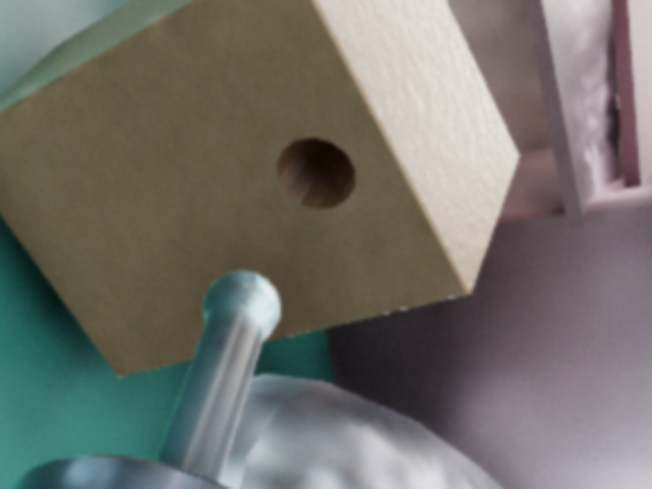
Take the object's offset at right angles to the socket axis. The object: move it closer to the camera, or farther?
Closer

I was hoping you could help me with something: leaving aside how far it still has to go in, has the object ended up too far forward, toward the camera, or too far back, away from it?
back

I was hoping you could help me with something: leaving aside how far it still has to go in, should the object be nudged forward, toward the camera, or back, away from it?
forward

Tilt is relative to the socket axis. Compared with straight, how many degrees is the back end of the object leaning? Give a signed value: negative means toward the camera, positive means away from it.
+2°

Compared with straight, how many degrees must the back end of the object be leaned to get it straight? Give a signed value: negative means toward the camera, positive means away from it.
-2°

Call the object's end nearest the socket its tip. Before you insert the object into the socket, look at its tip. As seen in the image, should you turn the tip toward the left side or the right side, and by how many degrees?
The right side, 9 degrees

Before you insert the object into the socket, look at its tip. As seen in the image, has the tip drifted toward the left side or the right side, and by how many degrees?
The left side, 9 degrees
